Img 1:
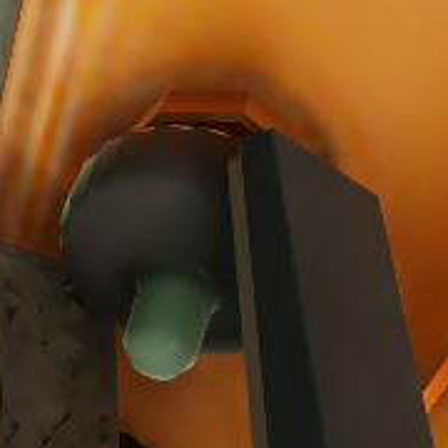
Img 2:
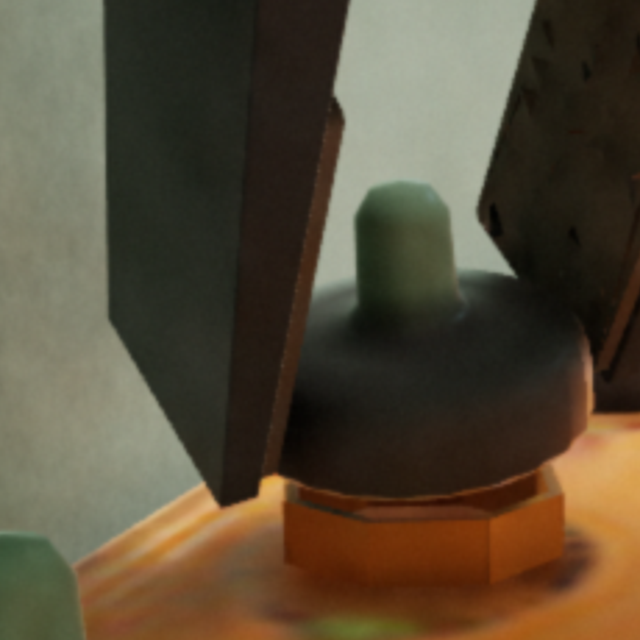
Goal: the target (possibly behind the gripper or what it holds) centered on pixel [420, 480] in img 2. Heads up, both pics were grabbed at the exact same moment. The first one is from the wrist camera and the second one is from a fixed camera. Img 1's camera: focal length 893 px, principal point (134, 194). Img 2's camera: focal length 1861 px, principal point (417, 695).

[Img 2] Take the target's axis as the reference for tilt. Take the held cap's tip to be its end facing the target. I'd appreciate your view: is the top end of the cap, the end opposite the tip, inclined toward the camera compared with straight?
Yes
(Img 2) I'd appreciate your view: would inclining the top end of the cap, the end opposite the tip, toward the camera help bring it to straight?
No
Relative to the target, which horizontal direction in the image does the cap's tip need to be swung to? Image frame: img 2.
Left
